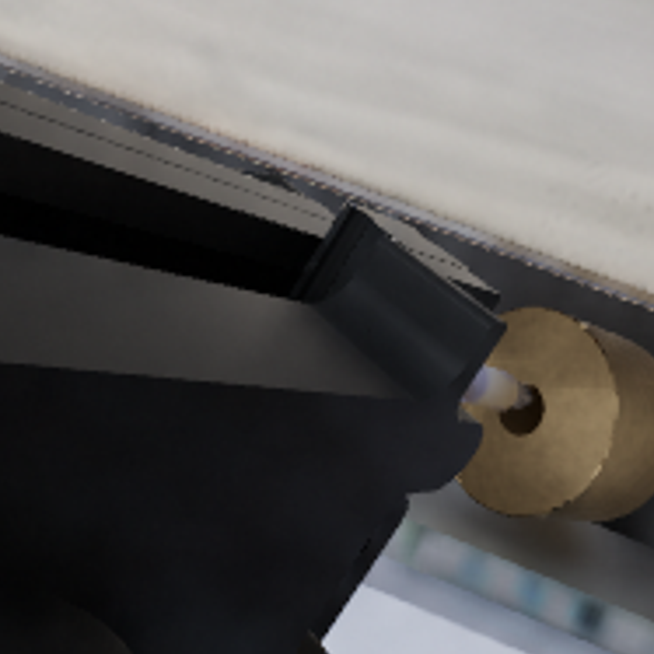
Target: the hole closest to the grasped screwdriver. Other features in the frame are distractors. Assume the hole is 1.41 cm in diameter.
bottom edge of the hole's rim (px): [514, 435]
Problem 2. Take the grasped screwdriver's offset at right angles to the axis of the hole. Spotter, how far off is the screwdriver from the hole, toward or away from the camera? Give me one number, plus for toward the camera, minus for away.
+2 mm
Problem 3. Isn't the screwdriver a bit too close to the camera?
Yes
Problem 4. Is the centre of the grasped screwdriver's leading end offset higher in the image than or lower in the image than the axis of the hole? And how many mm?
3 mm higher
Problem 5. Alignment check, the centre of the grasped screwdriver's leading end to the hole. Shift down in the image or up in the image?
down
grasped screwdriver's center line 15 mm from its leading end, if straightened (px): [498, 390]
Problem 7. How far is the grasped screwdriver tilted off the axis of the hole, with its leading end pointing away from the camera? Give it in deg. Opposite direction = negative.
0
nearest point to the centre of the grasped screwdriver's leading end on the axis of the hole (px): [520, 408]
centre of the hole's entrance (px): [521, 408]
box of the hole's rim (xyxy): [498, 382, 544, 435]
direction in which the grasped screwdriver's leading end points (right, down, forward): [0.58, 0.24, 0.78]
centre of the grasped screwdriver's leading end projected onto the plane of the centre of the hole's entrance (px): [530, 398]
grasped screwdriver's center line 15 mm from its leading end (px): [498, 390]
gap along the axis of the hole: 0 mm
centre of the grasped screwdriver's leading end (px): [529, 398]
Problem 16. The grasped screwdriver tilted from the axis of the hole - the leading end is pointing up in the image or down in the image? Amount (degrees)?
0°
